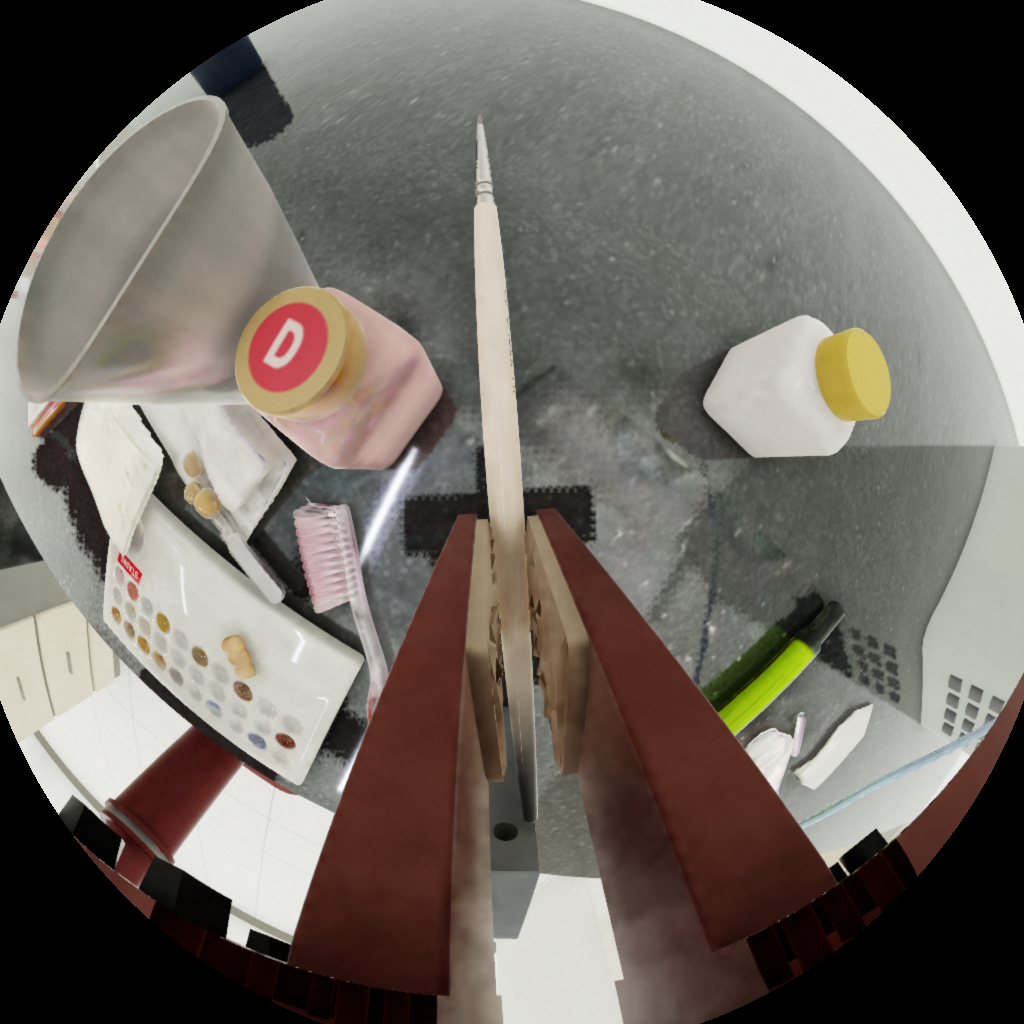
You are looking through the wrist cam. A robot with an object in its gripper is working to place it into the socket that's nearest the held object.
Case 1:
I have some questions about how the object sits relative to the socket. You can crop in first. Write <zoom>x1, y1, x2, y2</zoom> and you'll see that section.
<zoom>480, 750, 600, 870</zoom>
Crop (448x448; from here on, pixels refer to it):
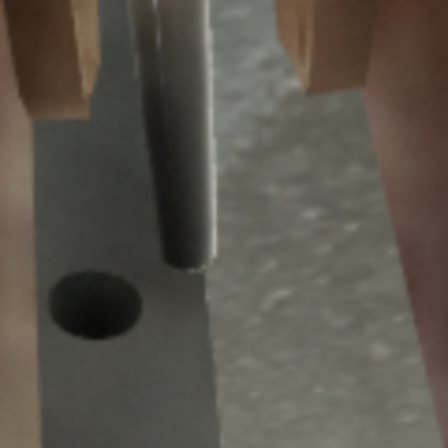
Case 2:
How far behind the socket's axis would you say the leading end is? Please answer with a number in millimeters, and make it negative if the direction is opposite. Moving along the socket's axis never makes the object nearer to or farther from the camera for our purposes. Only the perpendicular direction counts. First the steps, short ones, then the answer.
Leading end at (189, 261), socket at (94, 304)
Gap along the axis ≈ 2.3 mm
Pushed straight in, it lands at (185, 278)
Its miss has a component of 38.8 px away from the viewer
Scale that way ≈ 9.87 px/mm
Offset = 38.8 / 9.87 = 3.9 mm
So: 3.9
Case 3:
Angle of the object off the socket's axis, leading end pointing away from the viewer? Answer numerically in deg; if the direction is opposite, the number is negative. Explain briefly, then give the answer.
If it were straight, the object would be seen about 38° from end-on
It's seen about 37° from end-on
Its tail end leans 38 - 37 = 1° toward the viewer, so its leading end points away from the viewer
So: 1
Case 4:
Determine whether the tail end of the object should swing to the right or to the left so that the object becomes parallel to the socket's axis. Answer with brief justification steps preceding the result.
Leading end at (189, 261)
20 mm back along its center line: (175, 90)
If it were straight, that would be at (224, 87)
The difference has a component of 48.4 px to the left
At about 15.37 px/mm, that's 48.4 / 15.37 = 3.1 mm
Its tail end leans asin(3.1 / 20) = 9° that way, so its leading end points to the right
So: Right
